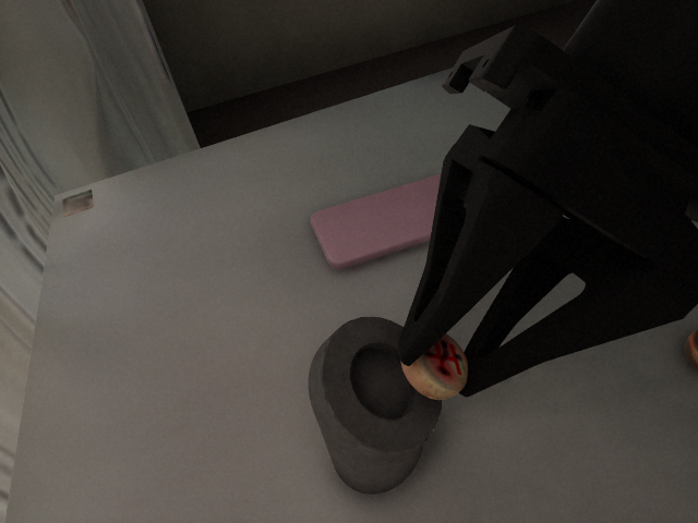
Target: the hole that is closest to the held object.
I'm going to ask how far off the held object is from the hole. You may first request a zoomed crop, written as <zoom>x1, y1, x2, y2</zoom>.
<zoom>310, 260, 510, 460</zoom>
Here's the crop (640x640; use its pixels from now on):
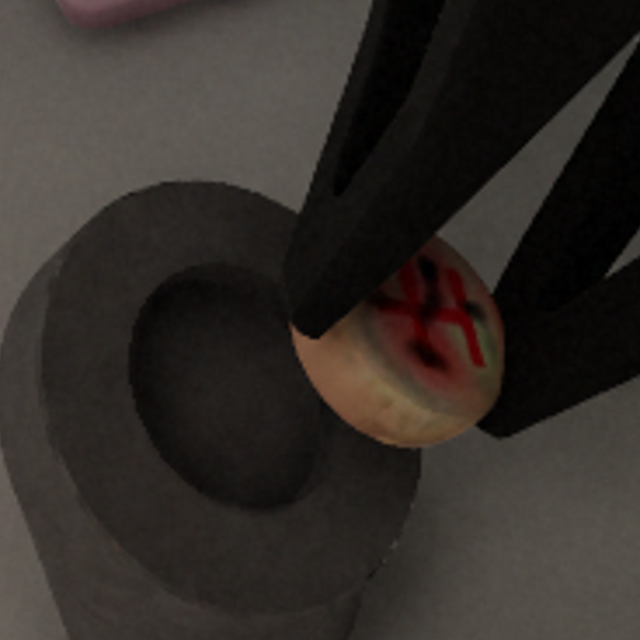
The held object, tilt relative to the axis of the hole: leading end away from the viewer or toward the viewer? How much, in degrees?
Toward, 6°
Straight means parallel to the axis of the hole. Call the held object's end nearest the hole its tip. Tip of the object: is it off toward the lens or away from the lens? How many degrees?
Toward the lens, 6°
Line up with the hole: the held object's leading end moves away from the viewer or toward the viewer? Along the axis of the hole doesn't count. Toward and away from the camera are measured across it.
Toward
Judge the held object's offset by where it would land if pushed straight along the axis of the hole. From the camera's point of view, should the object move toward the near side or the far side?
Toward the near side.
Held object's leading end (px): (374,347)
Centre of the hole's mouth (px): (240,381)
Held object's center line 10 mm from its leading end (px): (423,310)
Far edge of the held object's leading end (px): (435,310)
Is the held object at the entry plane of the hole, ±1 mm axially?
No
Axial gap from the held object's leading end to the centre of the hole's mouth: 11.5 mm
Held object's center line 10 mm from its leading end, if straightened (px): (422,319)
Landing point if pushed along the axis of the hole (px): (324,376)
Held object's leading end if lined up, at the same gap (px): (288,351)
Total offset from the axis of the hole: 12.6 mm
